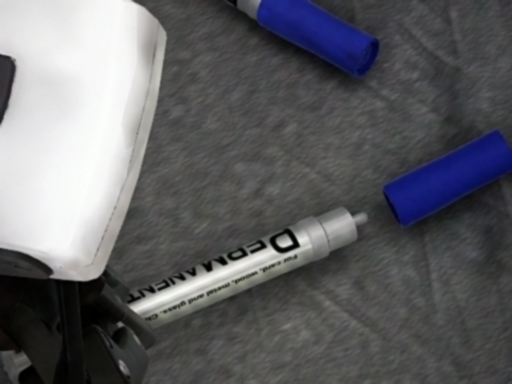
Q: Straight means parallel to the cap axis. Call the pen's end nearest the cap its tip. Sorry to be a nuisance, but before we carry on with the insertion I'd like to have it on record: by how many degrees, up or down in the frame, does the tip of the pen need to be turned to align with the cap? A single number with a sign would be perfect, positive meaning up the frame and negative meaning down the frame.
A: +4°

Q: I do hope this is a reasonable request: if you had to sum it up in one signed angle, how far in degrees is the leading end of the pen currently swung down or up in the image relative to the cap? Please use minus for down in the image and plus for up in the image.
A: -4°

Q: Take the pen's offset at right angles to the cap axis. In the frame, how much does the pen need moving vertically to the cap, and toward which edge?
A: 1 mm, toward the bottom edge

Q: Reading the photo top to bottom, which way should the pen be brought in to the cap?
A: Toward the bottom

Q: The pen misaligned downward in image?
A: No

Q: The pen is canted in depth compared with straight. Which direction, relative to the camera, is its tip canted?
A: Away from the camera

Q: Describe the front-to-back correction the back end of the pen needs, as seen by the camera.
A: Leaning away from the camera

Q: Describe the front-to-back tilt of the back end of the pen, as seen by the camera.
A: Leaning toward the camera
